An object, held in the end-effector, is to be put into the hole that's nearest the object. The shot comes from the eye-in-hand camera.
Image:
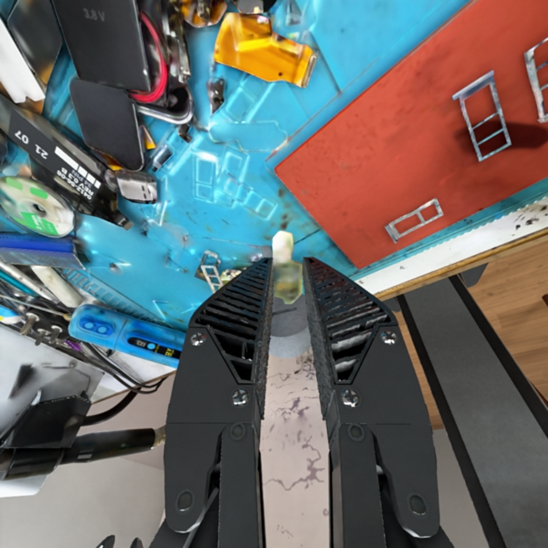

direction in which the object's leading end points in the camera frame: [0.15, 0.80, 0.58]
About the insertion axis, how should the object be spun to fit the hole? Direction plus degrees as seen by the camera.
CCW 7.8°
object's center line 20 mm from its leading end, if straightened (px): (286, 277)
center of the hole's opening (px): (283, 311)
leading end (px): (289, 303)
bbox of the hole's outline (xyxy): [269, 307, 296, 315]
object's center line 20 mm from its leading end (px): (285, 275)
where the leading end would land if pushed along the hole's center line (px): (290, 310)
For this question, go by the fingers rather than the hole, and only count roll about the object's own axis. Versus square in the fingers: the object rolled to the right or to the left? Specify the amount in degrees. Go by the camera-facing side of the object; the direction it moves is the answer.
3.0 degrees right
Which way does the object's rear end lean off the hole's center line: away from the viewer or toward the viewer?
away
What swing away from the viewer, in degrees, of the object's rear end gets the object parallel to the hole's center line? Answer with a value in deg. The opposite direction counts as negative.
-5.9
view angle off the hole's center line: 40.5 degrees
